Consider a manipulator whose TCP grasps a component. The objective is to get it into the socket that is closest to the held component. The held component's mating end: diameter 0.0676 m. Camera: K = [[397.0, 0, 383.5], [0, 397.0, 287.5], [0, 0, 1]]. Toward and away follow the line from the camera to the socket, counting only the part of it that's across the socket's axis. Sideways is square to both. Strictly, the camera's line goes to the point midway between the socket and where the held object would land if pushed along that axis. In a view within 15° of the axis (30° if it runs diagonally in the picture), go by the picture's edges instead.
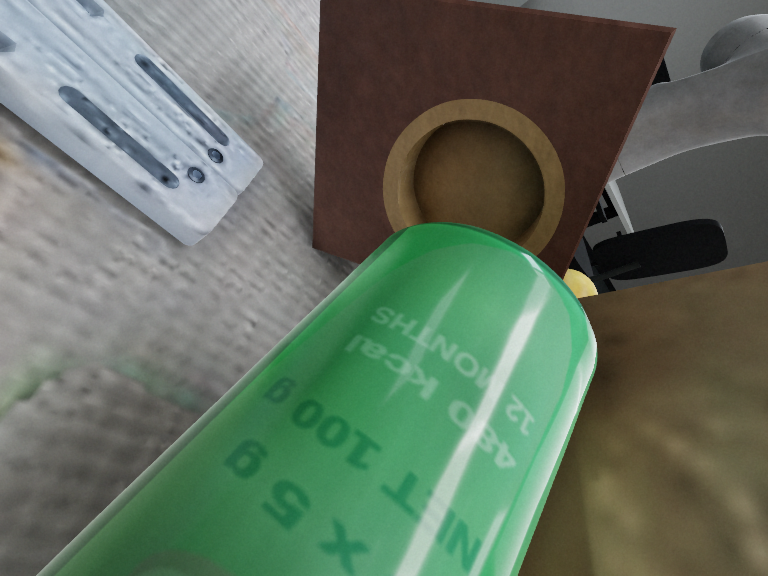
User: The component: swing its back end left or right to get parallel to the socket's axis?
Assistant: right
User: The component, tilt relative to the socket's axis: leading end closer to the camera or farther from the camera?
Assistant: closer
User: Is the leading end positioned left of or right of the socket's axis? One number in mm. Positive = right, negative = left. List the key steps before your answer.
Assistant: Leading end at (472, 317), socket at (465, 198)
Gap along the axis ≈ 83.1 mm
Pushed straight in, it lands at (514, 221)
Its miss has a component of 53.4 px right
Scale that way ≈ 2.19 px/mm
Offset = 53.4 / 2.19 = 24.4 mm
Answer: 24.4
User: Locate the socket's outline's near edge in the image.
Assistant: (505, 127)
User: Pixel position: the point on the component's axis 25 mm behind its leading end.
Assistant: (429, 381)
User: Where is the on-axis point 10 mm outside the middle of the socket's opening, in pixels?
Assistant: (460, 204)
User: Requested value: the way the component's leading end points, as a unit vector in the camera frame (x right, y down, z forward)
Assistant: [0.57, -0.61, 0.55]
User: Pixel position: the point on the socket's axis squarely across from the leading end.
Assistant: (399, 278)
